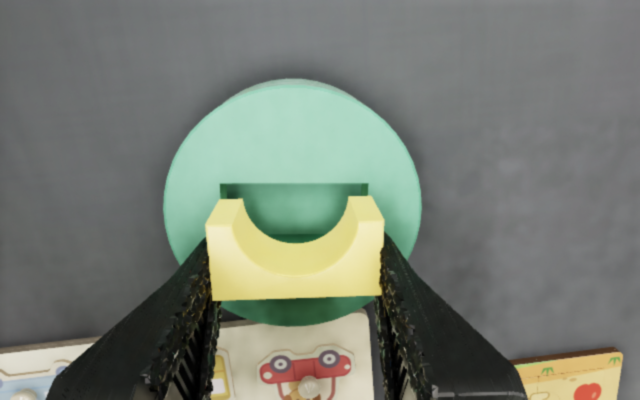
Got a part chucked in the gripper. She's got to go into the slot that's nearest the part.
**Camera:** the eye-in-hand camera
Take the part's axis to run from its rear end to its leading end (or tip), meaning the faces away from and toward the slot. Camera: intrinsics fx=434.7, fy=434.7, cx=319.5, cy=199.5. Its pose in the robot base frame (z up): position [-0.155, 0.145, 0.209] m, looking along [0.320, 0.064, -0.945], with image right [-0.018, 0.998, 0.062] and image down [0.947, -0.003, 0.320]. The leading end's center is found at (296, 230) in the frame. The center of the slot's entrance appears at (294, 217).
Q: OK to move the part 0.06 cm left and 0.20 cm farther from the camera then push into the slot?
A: No. That move goes the wrong way. Shift the part 0.06 cm left and 0.20 cm closer to the camera. Then push it straight in.
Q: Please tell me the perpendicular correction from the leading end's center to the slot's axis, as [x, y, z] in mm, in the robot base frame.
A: [-1.9, -0.7, 0.0]
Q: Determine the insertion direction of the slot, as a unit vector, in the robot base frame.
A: [0.00, 0.00, -1.00]
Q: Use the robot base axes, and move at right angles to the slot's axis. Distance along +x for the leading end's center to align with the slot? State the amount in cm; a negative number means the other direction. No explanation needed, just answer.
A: -0.19
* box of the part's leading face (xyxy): [219, 195, 370, 264]
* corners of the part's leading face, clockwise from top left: (219, 198), (370, 195), (369, 260), (225, 264)
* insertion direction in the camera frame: [-0.06, -0.32, 0.95]
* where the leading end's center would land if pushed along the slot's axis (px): (296, 222)
